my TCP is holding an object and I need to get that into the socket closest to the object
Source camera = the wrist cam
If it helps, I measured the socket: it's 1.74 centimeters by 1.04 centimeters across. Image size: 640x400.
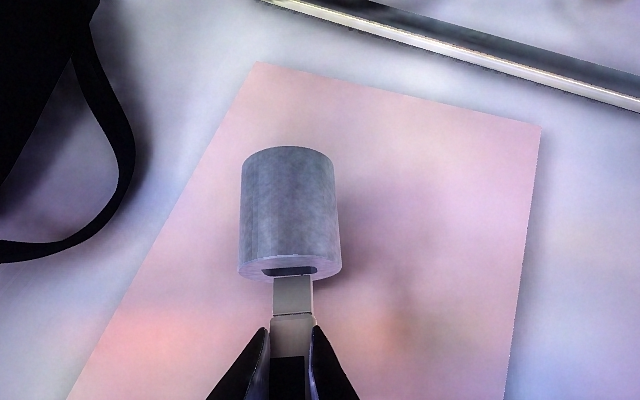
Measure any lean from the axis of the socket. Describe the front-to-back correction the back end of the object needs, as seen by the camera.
Leaning away from the camera
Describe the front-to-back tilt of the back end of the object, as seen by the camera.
Leaning toward the camera
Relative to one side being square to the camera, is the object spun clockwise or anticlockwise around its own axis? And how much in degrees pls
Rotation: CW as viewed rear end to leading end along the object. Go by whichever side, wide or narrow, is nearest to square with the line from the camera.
anticlockwise, 12°
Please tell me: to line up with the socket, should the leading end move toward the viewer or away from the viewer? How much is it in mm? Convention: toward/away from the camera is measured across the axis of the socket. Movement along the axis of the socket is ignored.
away, 0.4 mm
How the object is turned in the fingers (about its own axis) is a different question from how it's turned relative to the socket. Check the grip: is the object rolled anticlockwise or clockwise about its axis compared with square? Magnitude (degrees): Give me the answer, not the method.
anticlockwise, 6°
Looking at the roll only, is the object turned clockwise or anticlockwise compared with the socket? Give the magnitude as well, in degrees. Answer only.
anticlockwise, 4°
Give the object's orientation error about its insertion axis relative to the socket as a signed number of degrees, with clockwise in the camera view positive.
-4°
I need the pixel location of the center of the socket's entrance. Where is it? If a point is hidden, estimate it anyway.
(290, 271)
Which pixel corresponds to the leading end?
(293, 278)
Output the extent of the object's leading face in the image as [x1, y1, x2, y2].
[273, 273, 312, 282]
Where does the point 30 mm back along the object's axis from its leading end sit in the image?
(293, 381)
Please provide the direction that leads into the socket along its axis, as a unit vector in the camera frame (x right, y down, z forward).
[-0.06, -0.90, 0.43]
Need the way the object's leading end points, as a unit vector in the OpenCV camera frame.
[-0.04, -0.83, 0.55]
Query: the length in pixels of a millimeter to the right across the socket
3.1
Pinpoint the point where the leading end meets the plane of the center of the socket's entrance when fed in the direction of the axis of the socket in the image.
(292, 271)
